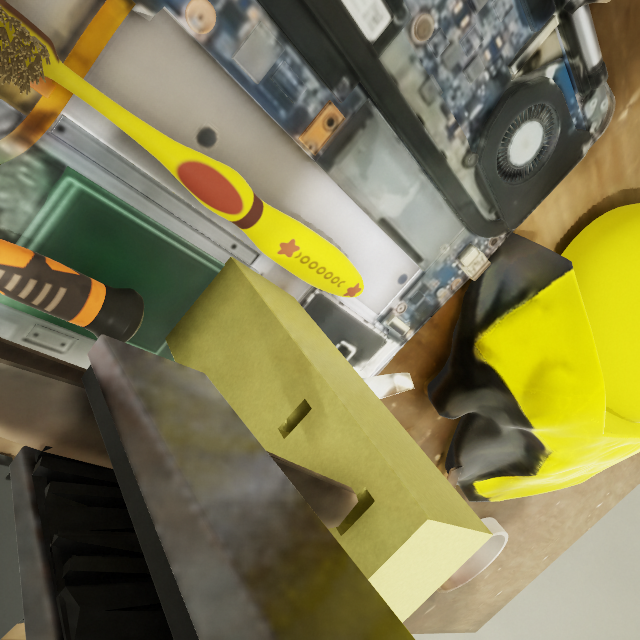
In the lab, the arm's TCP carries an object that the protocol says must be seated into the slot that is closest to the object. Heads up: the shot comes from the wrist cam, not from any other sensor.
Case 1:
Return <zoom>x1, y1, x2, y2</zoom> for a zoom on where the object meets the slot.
<zoom>290, 440, 430, 580</zoom>
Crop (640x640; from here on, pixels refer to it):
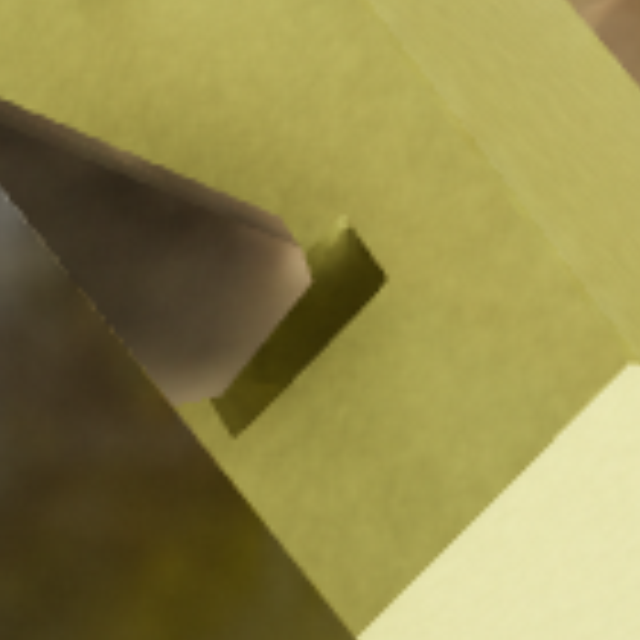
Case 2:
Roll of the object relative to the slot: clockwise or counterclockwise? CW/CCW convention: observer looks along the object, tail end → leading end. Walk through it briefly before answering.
Across its leading end, its midline runs from (200, 393) to (314, 251)
Matched to the slot, that would run from (196, 387) to (318, 257)
So it's rolled about 5° counterclockwise
Answer: Counterclockwise
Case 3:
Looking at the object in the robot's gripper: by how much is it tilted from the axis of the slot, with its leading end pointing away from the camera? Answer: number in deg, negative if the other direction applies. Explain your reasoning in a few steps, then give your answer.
If it were straight, the object would be seen about 34° from end-on
It's seen about 42° from end-on
Its tail end leans 42 - 34 = 8° away from the camera, so its leading end points toward the camera
Answer: -8
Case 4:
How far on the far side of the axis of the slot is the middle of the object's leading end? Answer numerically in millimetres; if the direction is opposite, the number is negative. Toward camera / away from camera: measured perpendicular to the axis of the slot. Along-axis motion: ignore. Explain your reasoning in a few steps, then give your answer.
Leading end at (257, 322), slot at (289, 327)
Gap along the axis ≈ 3.7 mm
Pushed straight in, it lands at (298, 331)
Its miss has a component of 10.0 px toward the camera
Scale that way ≈ 16.95 px/mm
Offset = 10.0 / 16.95 = 0.6 mm
Answer: -0.6
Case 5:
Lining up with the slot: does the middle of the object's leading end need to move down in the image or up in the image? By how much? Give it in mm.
Up, 0.1 mm
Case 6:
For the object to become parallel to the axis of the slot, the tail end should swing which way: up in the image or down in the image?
Down
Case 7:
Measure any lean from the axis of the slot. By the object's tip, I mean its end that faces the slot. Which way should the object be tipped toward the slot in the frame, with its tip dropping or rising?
rising
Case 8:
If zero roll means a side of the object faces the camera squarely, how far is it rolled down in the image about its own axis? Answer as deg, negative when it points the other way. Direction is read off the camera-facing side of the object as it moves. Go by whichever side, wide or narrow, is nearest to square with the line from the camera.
30
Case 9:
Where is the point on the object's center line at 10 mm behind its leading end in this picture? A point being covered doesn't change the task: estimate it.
(117, 272)
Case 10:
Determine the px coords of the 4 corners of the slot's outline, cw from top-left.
(343, 213), (390, 281), (234, 442), (192, 371)
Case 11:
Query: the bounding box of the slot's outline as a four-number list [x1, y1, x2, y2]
[192, 213, 390, 442]
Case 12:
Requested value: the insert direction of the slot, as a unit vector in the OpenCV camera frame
[0.59, 0.39, 0.70]
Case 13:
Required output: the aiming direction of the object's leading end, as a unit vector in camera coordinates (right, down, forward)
[0.67, 0.45, 0.59]
